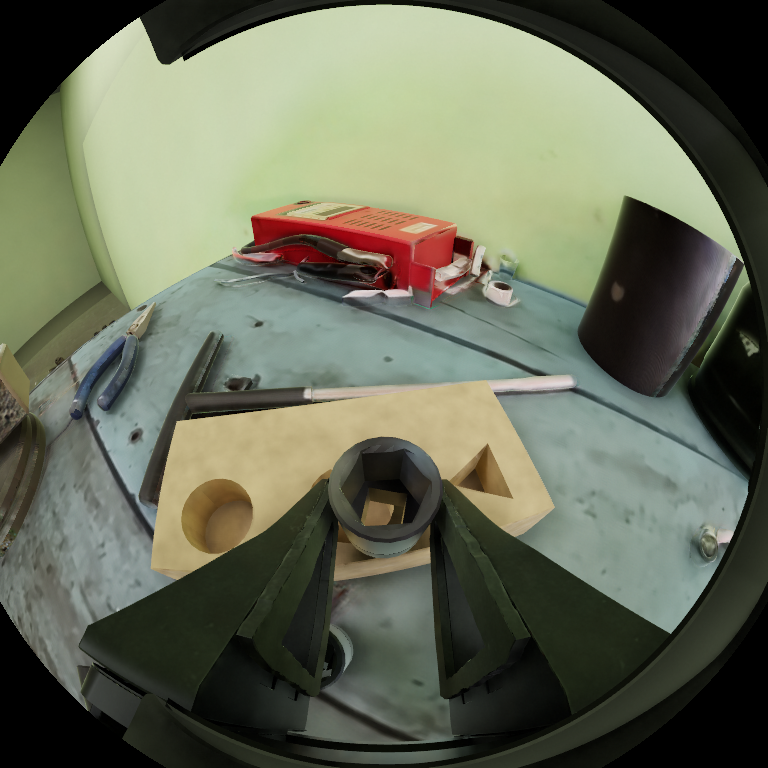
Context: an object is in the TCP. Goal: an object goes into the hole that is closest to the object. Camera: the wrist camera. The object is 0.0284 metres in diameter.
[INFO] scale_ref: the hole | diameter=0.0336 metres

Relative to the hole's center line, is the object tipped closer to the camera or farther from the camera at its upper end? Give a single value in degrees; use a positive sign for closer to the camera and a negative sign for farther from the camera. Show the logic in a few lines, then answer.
If it were straight, the object would be seen about 19° from end-on
It's seen about 13° from end-on
Its upper end leans 19 - 13 = 6° closer to the camera, so its bottom points farther from the camera
Answer: 6
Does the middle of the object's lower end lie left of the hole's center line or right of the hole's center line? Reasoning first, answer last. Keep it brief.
Bottom at (383, 520), hole at (350, 501)
Gap along the axis ≈ 4.3 mm
Pushed straight in, it lands at (383, 523)
Its miss has a component of 31.4 px right
Scale that way ≈ 2.66 px/mm
Offset = 31.4 / 2.66 = 11.8 mm
Answer: Right
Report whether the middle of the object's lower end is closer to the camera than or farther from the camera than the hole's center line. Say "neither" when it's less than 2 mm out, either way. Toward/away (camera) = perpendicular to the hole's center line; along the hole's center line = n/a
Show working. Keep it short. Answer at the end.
Bottom at (383, 520), hole at (350, 501)
Gap along the axis ≈ 4.3 mm
Pushed straight in, it lands at (383, 523)
Its miss has a component of 24.5 px closer to the camera
Scale that way ≈ 2.41 px/mm
Offset = 24.5 / 2.41 = 10.2 mm
Answer: Closer
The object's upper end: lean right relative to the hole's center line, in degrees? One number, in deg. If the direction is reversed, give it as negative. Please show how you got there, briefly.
Bottom at (383, 520)
30 mm back along its center line: (385, 495)
If it were straight, that would be at (385, 484)
The difference has a component of 2.0 px left
At about 3.69 px/mm, that's 2.0 / 3.69 = 0.5 mm
Its upper end leans asin(0.5 / 30) = 1° that way, so its bottom points right
Answer: -1
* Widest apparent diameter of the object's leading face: 80 px
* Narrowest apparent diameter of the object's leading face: 75 px
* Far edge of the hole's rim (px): (348, 464)
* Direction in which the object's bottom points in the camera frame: [-0.01, 0.63, 0.78]
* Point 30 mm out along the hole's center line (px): (343, 463)
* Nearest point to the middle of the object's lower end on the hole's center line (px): (349, 497)
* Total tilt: 6 deg
